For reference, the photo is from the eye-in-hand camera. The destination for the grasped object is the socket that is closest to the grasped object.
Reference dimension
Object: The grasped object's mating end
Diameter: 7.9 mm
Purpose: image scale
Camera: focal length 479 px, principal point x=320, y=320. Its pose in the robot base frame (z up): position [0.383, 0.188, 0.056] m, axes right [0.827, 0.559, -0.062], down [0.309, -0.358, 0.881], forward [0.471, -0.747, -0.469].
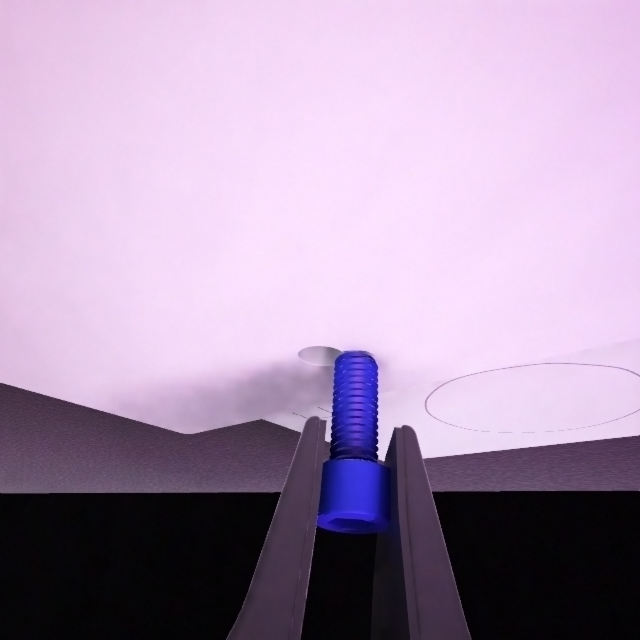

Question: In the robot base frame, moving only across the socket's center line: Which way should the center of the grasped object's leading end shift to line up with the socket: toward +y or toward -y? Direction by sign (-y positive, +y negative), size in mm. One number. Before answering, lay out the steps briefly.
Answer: Move to the right ≈ -6.4 mm, along [0.82, 0.57, 0.00]
Move further from the camera ≈ 0.7 mm, along [0.57, -0.82, 0.00]
y: -6.4 × 0.57 + 0.7 × -0.82 = -4.2 mm
So: 4.2
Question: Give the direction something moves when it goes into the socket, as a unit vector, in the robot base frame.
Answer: [0.00, 0.00, -1.00]
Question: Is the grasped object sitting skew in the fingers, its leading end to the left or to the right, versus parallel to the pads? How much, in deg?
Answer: left, 2 deg
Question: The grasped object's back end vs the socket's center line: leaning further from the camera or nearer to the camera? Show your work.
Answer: If it were straight, the grasped object would be seen about 67° from end-on
It's seen about 59° from end-on
Its back end leans 67 - 59 = 8° nearer to the camera, so its leading end points further from the camera
So: nearer
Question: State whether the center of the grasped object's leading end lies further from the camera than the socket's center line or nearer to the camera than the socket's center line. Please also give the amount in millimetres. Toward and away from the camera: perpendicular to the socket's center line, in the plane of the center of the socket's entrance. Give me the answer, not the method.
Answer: nearer, 0.7 mm
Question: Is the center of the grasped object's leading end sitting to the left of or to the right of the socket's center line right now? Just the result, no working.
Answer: right
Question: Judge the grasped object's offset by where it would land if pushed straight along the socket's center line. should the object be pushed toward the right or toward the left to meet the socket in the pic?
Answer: toward the left
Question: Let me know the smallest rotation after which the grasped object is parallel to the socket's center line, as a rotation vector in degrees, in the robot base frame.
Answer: [6, 5, 0]
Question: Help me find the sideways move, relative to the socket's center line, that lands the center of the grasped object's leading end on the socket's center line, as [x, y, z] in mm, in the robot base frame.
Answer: [-4.8, -4.2, 0.0]
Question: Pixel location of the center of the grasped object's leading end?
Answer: x=356, y=363
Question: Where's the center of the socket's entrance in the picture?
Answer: x=321, y=356
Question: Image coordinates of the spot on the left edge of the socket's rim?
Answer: x=298, y=355
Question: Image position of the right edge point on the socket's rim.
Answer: x=345, y=358
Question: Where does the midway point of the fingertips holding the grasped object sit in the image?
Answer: x=360, y=440
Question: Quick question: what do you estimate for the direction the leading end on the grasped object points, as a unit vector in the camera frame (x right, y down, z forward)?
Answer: [0.07, -0.81, 0.59]
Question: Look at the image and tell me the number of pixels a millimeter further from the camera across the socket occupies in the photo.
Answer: 2.2
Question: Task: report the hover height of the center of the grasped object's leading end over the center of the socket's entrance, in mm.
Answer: 1.3 mm
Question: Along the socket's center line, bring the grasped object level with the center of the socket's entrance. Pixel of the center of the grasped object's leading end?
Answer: x=356, y=357
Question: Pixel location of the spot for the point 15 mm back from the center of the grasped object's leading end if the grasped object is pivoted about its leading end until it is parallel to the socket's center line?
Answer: x=354, y=445
